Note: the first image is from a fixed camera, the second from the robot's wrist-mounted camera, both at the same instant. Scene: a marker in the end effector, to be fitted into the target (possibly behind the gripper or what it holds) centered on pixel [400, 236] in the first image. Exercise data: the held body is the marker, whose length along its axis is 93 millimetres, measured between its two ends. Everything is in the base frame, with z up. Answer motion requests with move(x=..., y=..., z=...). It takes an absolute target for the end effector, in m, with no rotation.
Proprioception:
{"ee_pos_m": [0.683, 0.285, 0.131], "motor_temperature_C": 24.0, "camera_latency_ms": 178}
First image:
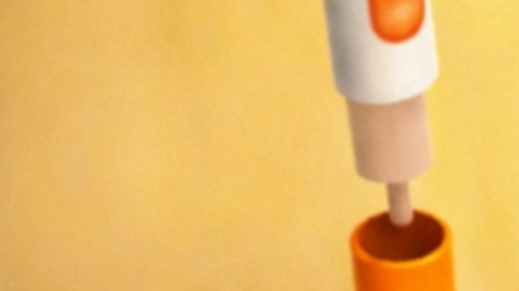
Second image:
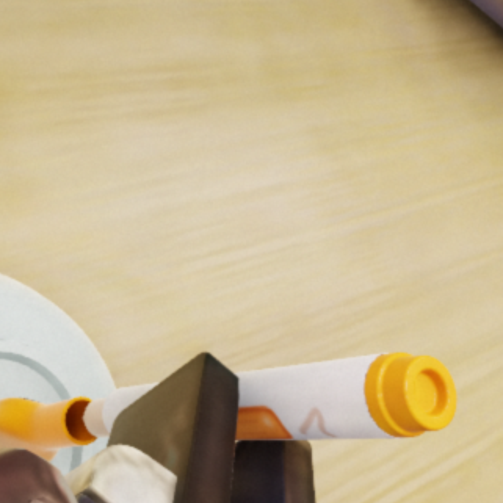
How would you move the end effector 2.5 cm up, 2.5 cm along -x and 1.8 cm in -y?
move(x=0.658, y=0.267, z=0.156)

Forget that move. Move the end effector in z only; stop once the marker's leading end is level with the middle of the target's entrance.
move(x=0.683, y=0.285, z=0.130)
